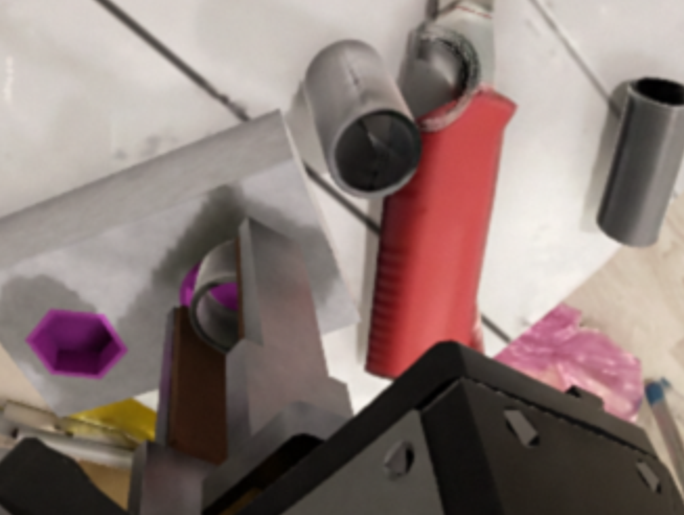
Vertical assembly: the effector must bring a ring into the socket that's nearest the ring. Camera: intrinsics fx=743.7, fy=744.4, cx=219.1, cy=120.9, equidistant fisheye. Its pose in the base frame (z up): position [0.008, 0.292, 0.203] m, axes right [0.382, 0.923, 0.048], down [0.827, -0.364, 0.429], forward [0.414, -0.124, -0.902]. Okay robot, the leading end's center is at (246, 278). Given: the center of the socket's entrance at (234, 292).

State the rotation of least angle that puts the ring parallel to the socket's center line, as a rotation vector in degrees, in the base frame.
[-10, 8, 0]
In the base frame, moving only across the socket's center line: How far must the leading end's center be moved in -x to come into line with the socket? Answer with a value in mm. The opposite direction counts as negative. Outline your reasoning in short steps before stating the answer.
Move right ≈ -3.7 mm, along [0.28, 0.96, 0.00]
Move away from the camera ≈ 14.4 mm, along [0.96, -0.28, 0.00]
x: -3.7 × 0.28 + 14.4 × 0.96 = 12.8 mm
So: -12.8
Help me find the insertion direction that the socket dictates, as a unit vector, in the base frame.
[0.00, 0.00, -1.00]
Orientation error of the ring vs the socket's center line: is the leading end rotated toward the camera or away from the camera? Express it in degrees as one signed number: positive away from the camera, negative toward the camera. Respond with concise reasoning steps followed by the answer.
Leading end at (246, 278)
10 mm back along its center line: (241, 299)
If it were straight, that would be at (249, 302)
The difference has a component of 2.4 px toward the camera
At about 2.98 px/mm, that's 2.4 / 2.98 = 0.8 mm
Its tail end leans asin(0.8 / 10) = 5° that way, so its leading end points away from the camera
So: 5
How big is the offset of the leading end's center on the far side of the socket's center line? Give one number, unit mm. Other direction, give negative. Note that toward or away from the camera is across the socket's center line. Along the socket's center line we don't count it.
-14.4
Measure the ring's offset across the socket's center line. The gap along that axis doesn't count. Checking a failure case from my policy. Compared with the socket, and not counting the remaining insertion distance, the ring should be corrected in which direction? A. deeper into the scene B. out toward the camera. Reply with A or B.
A
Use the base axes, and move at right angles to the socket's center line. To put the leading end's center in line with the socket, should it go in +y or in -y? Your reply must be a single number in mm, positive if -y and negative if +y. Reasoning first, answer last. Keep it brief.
Move right ≈ -3.7 mm, along [0.28, 0.96, 0.00]
Move away from the camera ≈ 14.4 mm, along [0.96, -0.28, 0.00]
y: -3.7 × 0.96 + 14.4 × -0.28 = -7.6 mm
So: 7.6
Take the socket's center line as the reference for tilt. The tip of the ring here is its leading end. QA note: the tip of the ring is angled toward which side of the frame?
Right
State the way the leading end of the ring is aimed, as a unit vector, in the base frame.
[0.13, 0.17, -0.98]
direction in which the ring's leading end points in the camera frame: [0.16, -0.37, 0.91]
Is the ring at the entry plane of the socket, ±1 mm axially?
no
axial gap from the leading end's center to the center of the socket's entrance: 12.6 mm
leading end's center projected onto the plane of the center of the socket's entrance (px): (243, 251)
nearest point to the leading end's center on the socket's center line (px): (237, 320)
